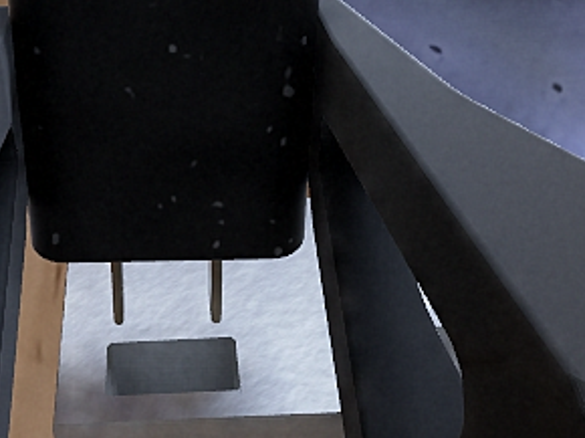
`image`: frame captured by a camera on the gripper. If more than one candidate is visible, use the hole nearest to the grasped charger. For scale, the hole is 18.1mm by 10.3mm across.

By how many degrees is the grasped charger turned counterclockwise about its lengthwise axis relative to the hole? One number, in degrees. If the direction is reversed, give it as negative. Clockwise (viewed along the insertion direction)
0.7
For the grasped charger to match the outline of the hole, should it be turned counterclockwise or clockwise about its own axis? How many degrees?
clockwise, 0.7°
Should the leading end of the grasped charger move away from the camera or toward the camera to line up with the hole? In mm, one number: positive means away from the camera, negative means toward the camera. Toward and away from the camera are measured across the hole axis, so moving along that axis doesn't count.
0.7
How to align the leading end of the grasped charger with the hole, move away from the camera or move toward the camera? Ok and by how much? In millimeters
away, 0.7 mm
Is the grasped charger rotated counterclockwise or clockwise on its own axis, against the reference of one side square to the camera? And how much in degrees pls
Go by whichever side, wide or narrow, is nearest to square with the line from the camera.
counterclockwise, 1.1°
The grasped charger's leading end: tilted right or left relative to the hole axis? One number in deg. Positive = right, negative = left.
-3.3
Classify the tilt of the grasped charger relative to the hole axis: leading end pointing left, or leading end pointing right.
left
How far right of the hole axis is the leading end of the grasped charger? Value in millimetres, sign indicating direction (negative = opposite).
0.1
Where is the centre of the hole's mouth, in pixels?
[171, 365]
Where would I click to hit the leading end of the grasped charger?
[166, 309]
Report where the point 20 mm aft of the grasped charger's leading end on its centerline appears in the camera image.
[164, 186]
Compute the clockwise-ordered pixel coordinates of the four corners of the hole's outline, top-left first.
[107, 342], [235, 336], [240, 390], [105, 396]
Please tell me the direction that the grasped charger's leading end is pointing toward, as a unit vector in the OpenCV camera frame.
[0.05, 0.85, 0.53]
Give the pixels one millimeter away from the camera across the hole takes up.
5.2
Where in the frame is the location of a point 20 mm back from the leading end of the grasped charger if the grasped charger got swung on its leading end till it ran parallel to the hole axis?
[155, 185]
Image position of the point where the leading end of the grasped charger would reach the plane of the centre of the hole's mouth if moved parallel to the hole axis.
[172, 369]
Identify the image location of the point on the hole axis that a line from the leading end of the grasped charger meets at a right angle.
[166, 306]
